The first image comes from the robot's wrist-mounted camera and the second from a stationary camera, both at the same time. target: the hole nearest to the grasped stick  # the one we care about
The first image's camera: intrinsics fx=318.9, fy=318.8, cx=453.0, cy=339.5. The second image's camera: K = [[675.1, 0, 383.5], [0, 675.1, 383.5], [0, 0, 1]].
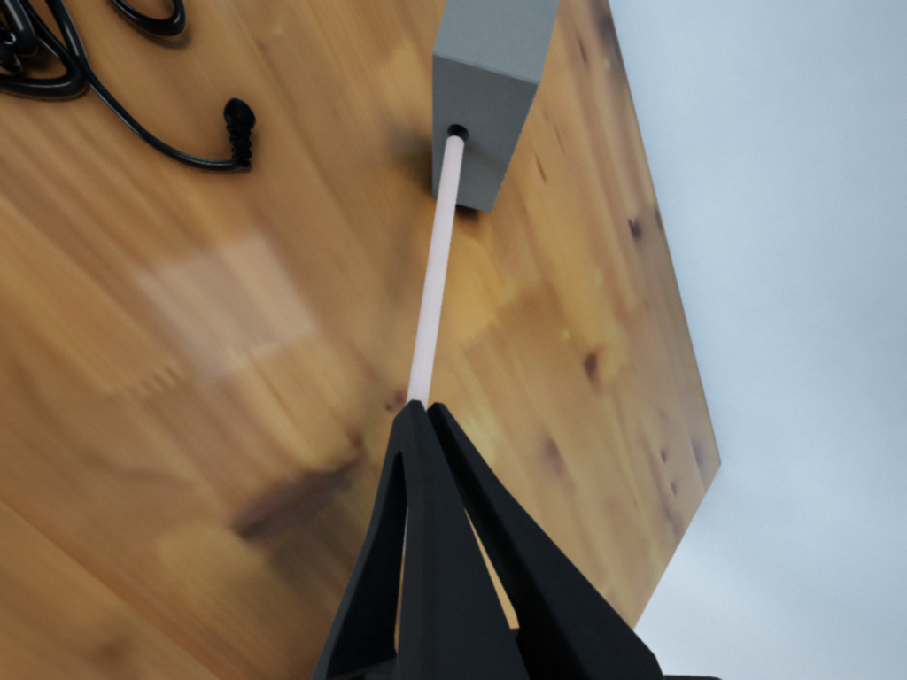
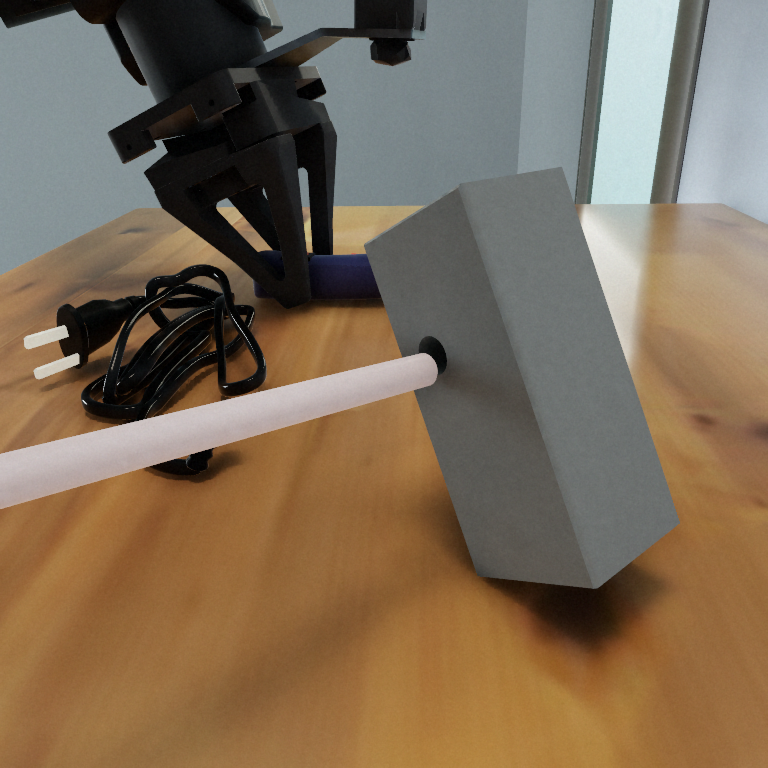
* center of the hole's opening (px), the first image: (458, 133)
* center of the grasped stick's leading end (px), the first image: (455, 142)
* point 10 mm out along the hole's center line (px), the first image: (452, 156)
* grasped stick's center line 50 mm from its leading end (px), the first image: (438, 258)
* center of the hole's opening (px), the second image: (432, 355)
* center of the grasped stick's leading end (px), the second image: (426, 369)
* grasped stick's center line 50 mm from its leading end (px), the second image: (221, 423)
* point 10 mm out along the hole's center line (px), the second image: (397, 368)
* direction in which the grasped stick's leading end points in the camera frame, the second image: [0.73, -0.19, 0.66]
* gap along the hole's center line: 2.3 mm
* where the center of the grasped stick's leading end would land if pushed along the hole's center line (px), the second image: (434, 366)
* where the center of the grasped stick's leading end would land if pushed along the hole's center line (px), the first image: (456, 137)
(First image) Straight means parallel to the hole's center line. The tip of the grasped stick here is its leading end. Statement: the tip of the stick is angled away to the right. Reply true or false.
false
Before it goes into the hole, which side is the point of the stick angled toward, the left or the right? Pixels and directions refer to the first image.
It's angled toward the left.
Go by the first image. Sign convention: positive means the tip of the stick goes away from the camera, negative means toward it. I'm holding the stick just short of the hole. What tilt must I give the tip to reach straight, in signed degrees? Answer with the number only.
-5.1
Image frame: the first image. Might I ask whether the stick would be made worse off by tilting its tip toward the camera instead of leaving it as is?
No
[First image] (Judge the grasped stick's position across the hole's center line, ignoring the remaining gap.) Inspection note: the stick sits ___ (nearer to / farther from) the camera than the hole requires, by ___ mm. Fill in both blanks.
Farther from, 2.3 mm
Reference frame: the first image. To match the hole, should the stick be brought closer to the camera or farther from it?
Closer
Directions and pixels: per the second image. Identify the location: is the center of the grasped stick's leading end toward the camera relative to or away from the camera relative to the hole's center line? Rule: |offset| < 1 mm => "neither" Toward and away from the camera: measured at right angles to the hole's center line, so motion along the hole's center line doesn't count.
neither
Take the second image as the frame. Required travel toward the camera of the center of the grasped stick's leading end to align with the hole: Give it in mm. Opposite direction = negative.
+0.6
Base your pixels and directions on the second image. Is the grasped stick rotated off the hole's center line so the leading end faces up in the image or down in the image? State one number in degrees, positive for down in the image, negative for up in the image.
+4.2
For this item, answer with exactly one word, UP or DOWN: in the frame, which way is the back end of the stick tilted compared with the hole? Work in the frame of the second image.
UP
